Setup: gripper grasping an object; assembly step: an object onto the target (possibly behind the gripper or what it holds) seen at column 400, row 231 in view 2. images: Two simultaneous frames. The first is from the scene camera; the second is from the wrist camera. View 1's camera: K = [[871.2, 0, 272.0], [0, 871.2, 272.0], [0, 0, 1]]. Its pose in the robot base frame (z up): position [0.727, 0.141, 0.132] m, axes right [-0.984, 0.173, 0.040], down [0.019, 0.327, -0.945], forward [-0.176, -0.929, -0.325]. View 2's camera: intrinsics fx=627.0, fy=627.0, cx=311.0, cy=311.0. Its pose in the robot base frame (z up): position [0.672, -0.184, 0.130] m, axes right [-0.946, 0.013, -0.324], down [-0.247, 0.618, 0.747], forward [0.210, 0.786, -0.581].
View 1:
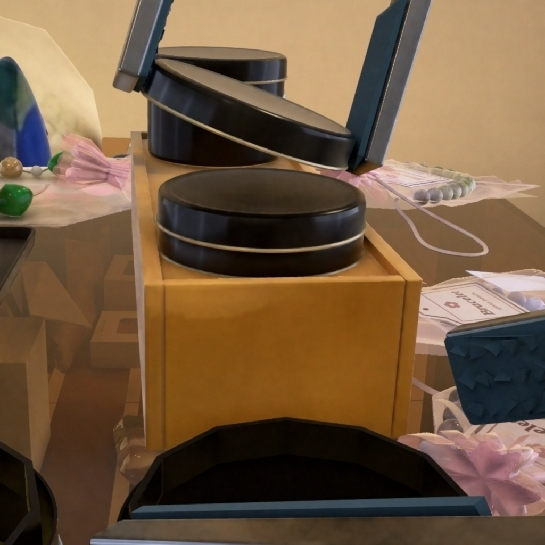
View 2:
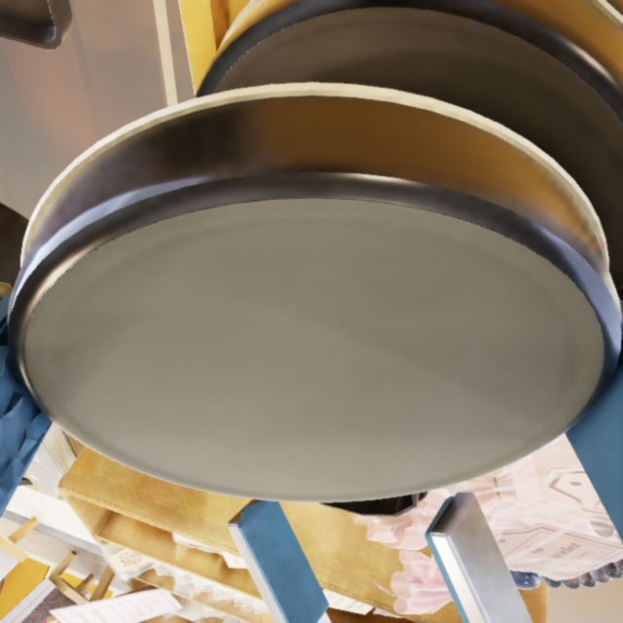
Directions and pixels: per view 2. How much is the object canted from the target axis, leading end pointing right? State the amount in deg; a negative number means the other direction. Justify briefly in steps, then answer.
Leading end at (314, 326)
10 mm back along its center line: (313, 398)
If it were straight, that would be at (285, 393)
The difference has a component of 27.9 px right
At about 8.84 px/mm, that's 27.9 / 8.84 = 3.2 mm
Its rear end leans asin(3.2 / 10) = 19° that way, so its leading end points left
Final answer: -19
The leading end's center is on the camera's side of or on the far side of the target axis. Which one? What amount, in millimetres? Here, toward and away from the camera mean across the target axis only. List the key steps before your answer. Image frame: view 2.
View 2: leading end at (314, 326), target at (400, 231)
View 1: leading end at (245, 128), target at (262, 188)
Let g be the gap along the axis, d the offset away from view 2's camera, and s the offset to the right in view 2
s ≈ -5.9 mm
In view 2 it looks 14.3 mm out along the axis: 0.71 g + 0.71 d + 0.03 s = 14.3
In view 1 it looks 17.9 mm out along the axis: 0.97 g - 0.23 d - 0.01 s = 17.9
Solving: g = 18.8 mm, d = 1.6 mm
Final answer: 1.6 mm to the far side
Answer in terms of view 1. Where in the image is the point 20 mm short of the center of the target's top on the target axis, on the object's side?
(264, 124)
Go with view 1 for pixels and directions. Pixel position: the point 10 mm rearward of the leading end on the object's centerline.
(256, 97)
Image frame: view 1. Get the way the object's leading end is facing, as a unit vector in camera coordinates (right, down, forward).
[-0.35, 0.90, 0.26]
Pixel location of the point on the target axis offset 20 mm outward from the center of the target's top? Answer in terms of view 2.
(359, 344)
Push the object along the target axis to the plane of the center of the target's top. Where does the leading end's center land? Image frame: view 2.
(357, 224)
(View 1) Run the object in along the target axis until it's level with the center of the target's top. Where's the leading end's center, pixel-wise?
(243, 188)
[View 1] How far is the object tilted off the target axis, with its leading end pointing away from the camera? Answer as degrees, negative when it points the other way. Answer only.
-2
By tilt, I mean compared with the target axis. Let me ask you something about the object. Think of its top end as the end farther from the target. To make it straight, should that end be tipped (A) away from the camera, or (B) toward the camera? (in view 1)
B
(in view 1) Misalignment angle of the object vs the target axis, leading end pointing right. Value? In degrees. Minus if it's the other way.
-18
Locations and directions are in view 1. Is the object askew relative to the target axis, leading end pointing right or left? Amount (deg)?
18° left
